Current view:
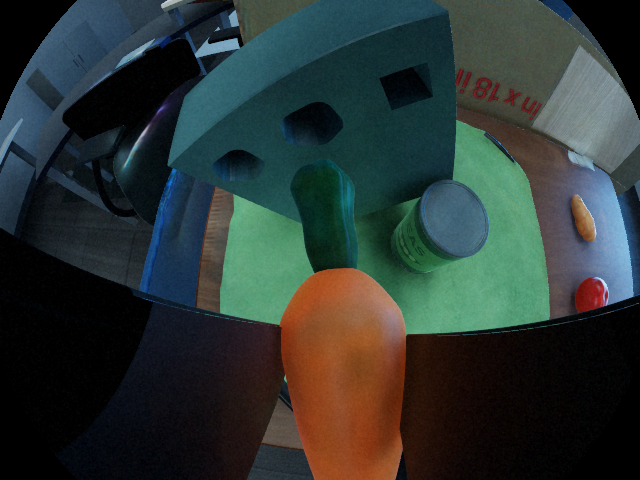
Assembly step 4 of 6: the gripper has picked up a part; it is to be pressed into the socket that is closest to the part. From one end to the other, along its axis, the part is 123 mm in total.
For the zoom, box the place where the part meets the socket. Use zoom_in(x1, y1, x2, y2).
zoom_in(120, 40, 490, 410)
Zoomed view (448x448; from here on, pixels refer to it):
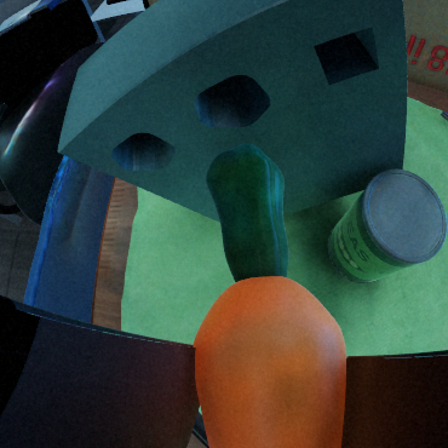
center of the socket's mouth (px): (233, 104)
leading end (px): (240, 156)
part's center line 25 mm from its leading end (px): (255, 256)
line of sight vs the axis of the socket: 46°

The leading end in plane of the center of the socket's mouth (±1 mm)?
no
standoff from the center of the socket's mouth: 16.9 mm
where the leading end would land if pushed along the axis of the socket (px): (230, 105)

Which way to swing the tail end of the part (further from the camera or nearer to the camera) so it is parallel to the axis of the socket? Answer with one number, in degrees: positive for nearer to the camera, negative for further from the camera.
-3

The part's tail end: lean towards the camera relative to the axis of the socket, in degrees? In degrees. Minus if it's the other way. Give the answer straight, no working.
3

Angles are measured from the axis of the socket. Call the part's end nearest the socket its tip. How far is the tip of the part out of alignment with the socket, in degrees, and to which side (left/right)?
2 degrees, right
